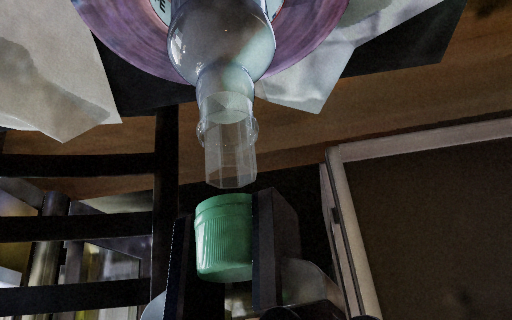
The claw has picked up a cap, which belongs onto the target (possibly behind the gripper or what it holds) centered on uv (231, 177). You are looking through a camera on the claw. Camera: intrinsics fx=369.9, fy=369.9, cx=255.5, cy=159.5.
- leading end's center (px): x=231, y=208
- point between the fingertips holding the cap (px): x=237, y=214
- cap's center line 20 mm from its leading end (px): x=236, y=266
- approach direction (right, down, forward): [-0.10, -0.86, 0.50]

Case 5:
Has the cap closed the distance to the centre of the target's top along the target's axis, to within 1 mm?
no
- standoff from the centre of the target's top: 14 mm
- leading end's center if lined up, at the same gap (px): x=233, y=213
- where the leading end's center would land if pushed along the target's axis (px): x=229, y=171

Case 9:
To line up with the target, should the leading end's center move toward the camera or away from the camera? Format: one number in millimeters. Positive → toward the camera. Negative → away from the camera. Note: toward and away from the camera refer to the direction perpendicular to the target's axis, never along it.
-5

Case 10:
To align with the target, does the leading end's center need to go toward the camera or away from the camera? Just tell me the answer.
away
